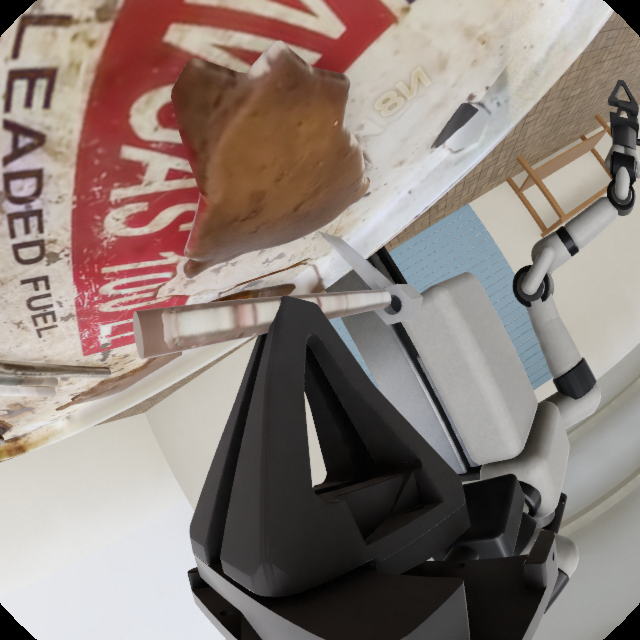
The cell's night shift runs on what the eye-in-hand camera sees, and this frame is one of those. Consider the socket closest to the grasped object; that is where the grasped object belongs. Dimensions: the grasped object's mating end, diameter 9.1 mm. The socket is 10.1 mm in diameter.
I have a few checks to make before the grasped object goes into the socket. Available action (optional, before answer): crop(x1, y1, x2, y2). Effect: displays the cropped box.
crop(330, 260, 430, 360)
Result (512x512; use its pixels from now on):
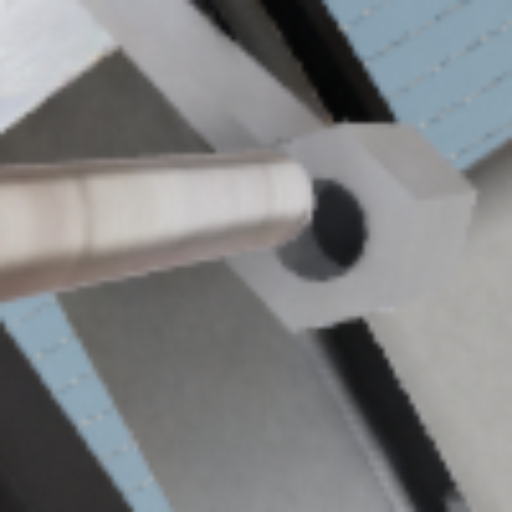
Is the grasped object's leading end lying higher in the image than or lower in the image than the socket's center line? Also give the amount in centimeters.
higher, 0.4 cm
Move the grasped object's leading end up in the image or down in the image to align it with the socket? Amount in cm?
down, 0.4 cm
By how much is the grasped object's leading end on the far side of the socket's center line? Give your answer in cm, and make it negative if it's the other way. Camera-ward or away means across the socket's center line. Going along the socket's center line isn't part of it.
+0.2
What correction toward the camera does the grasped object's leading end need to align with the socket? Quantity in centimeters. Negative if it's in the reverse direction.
+0.2
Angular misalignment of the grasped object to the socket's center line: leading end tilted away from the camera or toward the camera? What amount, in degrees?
toward, 13 deg
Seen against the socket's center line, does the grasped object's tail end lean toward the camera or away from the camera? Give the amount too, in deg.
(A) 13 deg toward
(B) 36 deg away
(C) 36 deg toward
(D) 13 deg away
D
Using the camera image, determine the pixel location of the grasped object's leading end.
[277, 196]
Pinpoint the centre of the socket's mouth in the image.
[317, 229]
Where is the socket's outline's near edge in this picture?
[367, 221]
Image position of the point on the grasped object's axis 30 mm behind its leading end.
[76, 224]
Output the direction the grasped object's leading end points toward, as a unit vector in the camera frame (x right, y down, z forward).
[0.69, -0.13, 0.71]
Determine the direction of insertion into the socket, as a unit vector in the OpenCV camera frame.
[0.51, -0.11, 0.85]
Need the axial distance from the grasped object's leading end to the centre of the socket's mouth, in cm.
0.5 cm
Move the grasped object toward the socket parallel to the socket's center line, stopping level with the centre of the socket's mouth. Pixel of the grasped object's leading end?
[292, 195]
